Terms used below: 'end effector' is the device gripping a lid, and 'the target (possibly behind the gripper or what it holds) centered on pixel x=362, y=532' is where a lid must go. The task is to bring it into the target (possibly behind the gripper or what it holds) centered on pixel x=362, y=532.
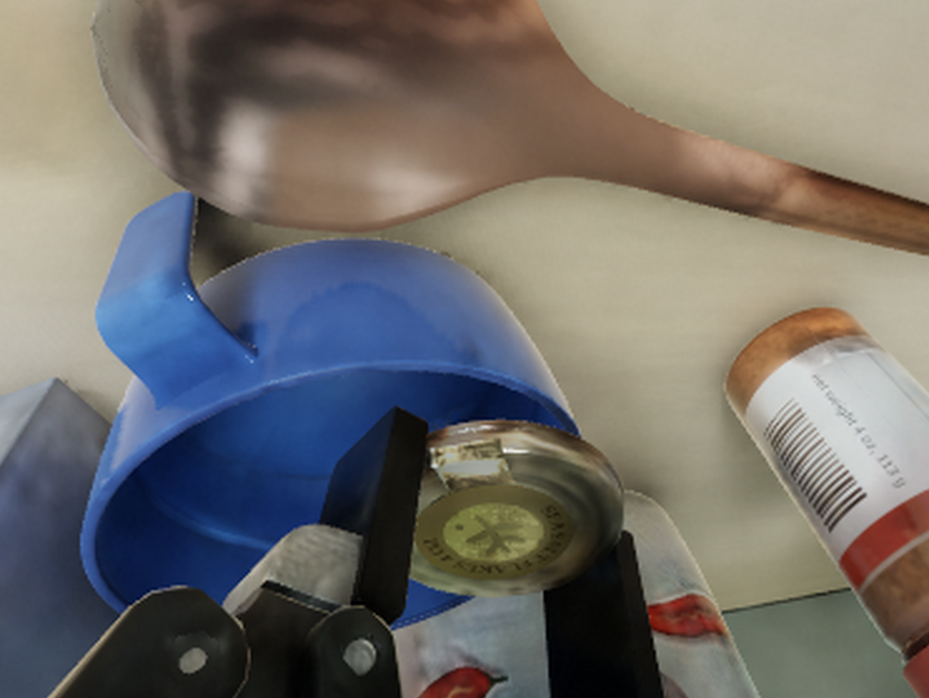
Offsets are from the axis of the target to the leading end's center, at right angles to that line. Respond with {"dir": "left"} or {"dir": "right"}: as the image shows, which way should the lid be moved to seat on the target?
{"dir": "left"}
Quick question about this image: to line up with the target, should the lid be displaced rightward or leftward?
It should be displaced leftward.
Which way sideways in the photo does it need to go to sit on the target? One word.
left
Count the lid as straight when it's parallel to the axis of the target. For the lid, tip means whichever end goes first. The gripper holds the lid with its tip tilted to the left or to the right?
The tip is tilted to the right.
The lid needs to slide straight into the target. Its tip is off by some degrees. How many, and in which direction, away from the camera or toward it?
5 degrees, away from the camera.
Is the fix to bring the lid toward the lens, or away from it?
Away from the lens, 22.2 mm.
